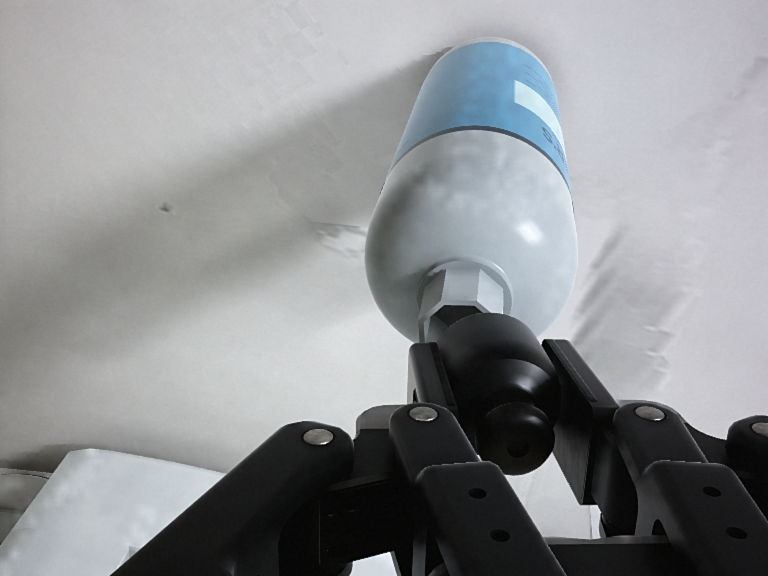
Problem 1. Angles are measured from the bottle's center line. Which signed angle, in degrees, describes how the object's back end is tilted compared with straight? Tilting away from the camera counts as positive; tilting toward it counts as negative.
-11°
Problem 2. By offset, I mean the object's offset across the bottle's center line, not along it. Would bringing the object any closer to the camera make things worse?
No
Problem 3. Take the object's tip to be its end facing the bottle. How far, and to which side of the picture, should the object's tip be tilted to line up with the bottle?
12° to the right
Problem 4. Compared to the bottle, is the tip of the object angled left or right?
Left.
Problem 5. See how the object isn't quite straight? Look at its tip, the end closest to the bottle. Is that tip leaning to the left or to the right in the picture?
Left
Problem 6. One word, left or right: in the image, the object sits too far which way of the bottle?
right
